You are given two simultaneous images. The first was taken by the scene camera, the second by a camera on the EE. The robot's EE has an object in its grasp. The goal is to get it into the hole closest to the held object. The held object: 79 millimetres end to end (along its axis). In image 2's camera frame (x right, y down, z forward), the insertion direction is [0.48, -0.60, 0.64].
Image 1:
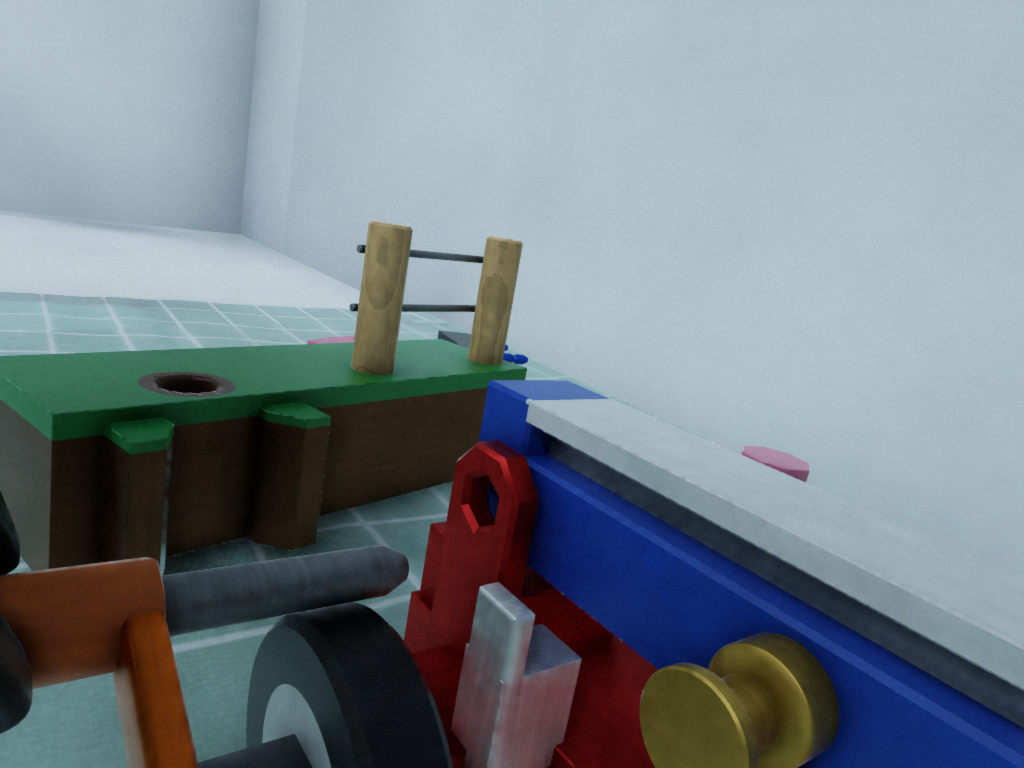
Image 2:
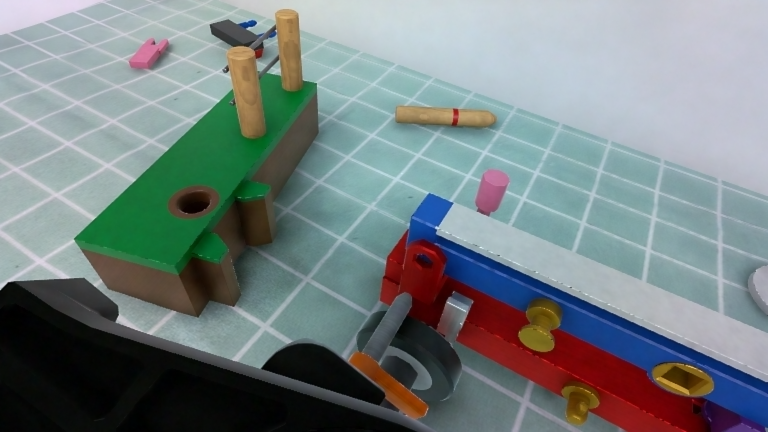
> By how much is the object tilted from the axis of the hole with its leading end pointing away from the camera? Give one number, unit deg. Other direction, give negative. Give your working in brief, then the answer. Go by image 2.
If it were straight, the object would be seen about 57° from end-on
It's seen about 56° from end-on
Its back end leans 57 - 56 = 1° closer to the camera, so its leading end points farther from the camera
Answer: 1

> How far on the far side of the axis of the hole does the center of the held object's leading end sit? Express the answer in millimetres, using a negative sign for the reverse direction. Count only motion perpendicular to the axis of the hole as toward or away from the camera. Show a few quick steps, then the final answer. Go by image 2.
Image 2: leading end at [407, 295], hole at [423, 262]
Image 1: leading end at [403, 566], hole at [479, 501]
Let g be the gap along the axis, d the offset away from image 2's camera, and s the offset to the right in image 2
s ≈ 2.0 mm
In image 2 it looks 16.4 mm out along the axis: 0.79 g + 0.61 d = 16.4
In image 1 it looks 9.0 mm across the axis (down is positive): 0.78 d + 0.63 s = 9.0
Solving: g = 13.1 mm, d = 9.9 mm
Answer: 9.9

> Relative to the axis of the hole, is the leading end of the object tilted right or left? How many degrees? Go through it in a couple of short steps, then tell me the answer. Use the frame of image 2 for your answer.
Leading end at [407, 295]
30 mm back along its center line: [375, 348]
If it were straight, that would be at [374, 348]
The difference has a component of 0.8 px right
At about 2.47 px/mm, that's 0.8 / 2.47 = 0.3 mm
Its back end leans asin(0.3 / 30) = 1° that way, so its leading end points left
Answer: 1° left

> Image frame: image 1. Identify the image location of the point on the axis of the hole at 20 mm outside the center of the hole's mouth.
[372, 514]

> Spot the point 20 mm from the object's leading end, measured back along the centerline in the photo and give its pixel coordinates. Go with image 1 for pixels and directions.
[283, 586]

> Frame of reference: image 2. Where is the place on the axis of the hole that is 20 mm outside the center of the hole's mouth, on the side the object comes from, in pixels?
[403, 294]

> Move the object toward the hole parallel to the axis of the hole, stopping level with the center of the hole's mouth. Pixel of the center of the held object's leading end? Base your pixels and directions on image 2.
[419, 275]

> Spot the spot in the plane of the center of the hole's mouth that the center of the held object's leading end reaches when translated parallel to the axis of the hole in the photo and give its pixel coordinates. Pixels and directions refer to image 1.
[469, 554]

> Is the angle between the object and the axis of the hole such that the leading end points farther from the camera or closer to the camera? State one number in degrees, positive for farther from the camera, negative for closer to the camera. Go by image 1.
1
